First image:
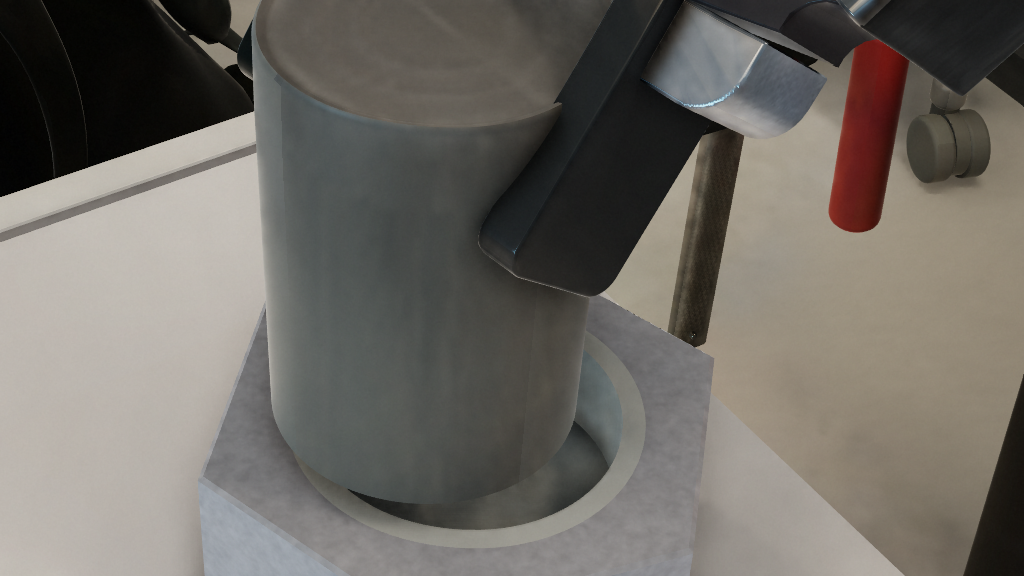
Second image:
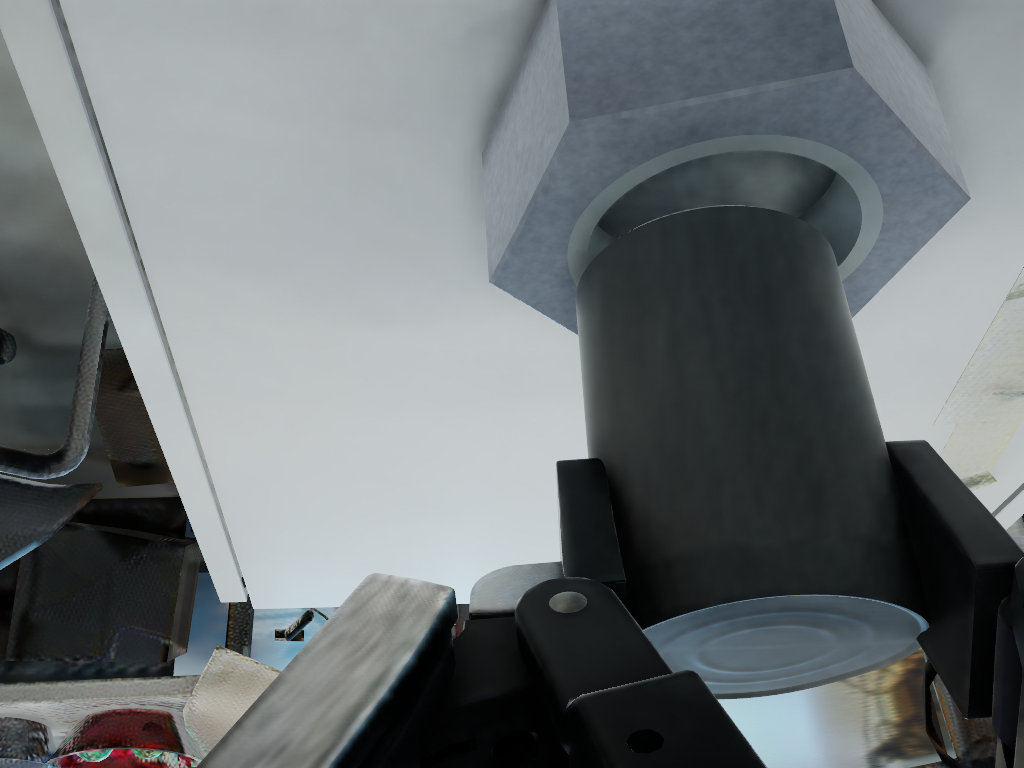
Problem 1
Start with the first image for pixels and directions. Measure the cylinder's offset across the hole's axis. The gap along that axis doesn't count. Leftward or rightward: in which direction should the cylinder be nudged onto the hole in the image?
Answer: Rightward

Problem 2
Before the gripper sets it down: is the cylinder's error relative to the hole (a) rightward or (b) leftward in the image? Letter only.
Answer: b

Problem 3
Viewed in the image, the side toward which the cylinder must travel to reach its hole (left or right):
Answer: Right

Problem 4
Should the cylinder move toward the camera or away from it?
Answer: away

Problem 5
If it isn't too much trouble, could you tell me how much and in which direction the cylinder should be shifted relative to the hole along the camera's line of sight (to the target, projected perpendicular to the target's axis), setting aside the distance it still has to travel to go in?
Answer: 1.2 mm away from the camera

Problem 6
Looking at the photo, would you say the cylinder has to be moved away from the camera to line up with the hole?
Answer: Yes
